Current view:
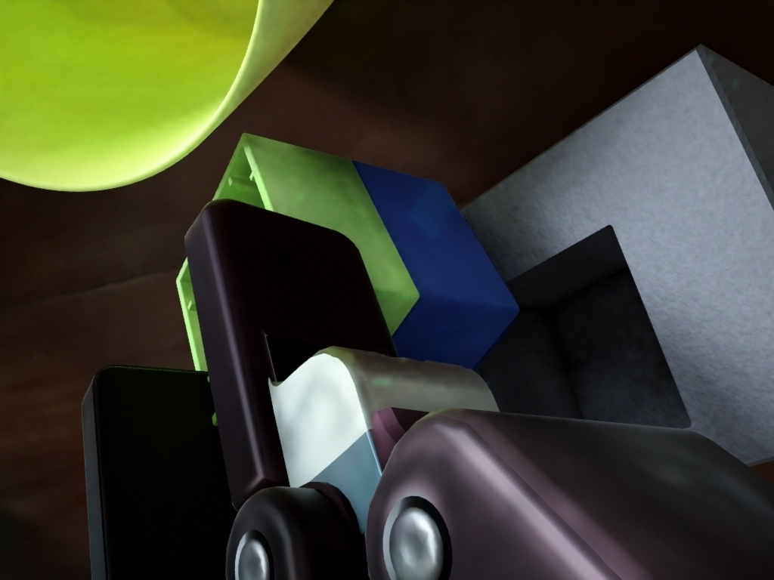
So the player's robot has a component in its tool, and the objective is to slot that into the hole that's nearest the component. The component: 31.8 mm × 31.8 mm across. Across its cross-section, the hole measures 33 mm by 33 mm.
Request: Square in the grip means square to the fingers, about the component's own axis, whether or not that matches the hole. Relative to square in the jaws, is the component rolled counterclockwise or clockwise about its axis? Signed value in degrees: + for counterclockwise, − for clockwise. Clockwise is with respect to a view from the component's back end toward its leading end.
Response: 5
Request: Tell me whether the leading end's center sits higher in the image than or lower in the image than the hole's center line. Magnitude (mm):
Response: Higher, 8.5 mm
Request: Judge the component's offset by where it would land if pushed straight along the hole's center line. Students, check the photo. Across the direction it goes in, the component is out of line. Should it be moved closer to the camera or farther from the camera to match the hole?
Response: Closer
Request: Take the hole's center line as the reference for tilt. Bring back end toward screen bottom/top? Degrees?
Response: Toward screen bottom, 5°
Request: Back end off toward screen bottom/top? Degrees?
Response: Toward screen top, 5°
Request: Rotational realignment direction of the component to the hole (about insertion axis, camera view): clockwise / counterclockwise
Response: clockwise
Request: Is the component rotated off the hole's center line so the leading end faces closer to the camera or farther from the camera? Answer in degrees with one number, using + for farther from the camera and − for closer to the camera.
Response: -8
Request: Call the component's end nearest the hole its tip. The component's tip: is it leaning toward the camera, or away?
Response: toward
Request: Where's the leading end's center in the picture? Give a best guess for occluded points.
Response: [450, 309]
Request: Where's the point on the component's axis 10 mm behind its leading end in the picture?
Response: [405, 303]
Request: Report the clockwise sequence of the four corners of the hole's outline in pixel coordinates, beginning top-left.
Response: [464, 306], [611, 223], [692, 426], [520, 481]
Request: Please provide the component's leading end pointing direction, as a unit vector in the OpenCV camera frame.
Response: [0.82, 0.12, 0.56]
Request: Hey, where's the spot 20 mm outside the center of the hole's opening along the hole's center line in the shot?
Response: [486, 362]
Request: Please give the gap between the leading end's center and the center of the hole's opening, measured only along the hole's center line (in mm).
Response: 5.7 mm
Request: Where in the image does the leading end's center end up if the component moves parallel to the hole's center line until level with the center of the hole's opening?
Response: [470, 310]
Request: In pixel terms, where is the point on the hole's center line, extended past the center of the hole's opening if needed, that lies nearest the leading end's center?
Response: [543, 359]
